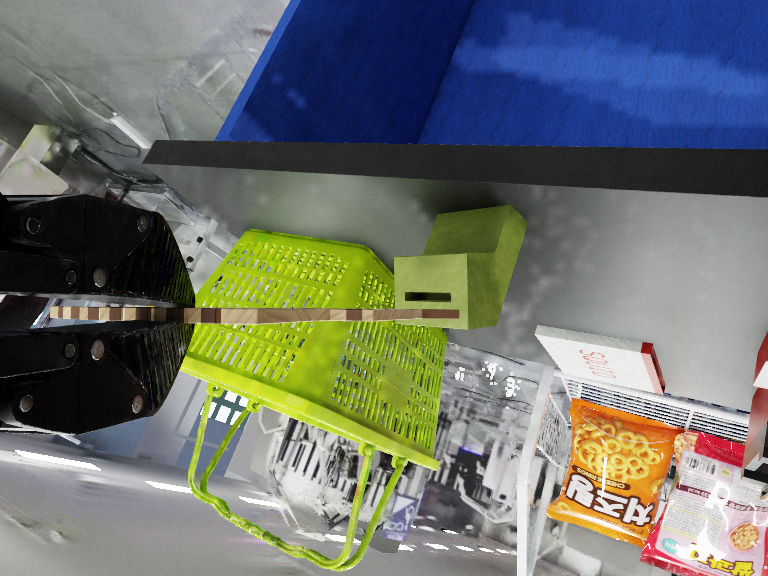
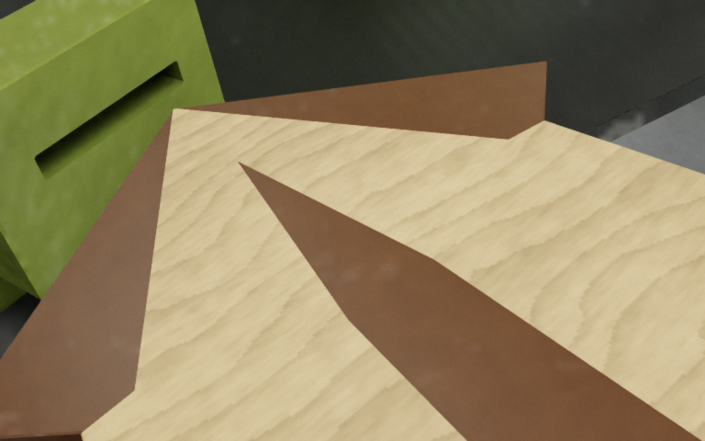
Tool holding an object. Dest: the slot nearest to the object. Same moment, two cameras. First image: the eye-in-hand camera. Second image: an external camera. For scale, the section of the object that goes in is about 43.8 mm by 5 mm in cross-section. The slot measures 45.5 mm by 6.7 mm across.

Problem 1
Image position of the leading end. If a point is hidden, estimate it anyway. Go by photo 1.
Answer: [400, 312]
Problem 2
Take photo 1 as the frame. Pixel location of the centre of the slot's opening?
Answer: [426, 297]
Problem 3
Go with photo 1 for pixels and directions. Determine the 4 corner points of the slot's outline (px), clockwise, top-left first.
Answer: [404, 291], [450, 292], [451, 302], [404, 300]
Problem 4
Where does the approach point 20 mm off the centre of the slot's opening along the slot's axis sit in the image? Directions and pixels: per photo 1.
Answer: [406, 298]
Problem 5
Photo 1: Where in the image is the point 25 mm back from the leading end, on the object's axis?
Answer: [380, 312]
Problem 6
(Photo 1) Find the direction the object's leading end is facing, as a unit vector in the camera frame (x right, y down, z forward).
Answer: [0.55, 0.04, 0.84]
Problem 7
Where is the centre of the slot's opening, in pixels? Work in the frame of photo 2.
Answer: [114, 117]
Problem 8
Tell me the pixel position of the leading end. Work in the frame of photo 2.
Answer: [176, 118]
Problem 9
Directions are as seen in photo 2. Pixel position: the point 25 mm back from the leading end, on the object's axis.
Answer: [240, 171]
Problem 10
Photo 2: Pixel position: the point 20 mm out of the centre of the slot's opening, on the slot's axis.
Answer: [171, 136]
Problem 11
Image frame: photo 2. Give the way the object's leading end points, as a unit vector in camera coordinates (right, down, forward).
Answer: [-0.63, -0.49, 0.60]
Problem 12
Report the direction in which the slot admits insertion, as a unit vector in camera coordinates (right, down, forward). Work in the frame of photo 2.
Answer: [-0.81, -0.29, 0.52]
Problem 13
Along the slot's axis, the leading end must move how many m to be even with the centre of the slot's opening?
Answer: 0.0285 m
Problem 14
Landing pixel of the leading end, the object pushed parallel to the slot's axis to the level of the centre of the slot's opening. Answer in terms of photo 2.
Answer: [92, 90]
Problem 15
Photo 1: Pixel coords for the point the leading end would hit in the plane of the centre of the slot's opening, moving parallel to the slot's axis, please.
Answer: [429, 309]
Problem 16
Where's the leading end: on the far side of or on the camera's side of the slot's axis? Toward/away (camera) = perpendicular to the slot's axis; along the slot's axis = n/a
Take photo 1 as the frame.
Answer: Camera's side
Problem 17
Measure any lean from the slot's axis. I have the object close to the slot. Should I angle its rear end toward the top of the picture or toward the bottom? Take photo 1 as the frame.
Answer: Bottom
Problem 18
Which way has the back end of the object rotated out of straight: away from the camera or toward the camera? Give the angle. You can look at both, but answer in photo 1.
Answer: Toward the camera, 16°
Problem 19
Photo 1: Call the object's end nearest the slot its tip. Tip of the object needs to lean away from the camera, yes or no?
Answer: No
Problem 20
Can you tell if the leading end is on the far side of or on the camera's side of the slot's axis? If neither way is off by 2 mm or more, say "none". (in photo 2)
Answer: Camera's side
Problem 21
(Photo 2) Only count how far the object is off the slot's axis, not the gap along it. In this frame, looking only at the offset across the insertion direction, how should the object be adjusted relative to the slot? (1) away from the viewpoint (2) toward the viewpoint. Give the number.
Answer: 1
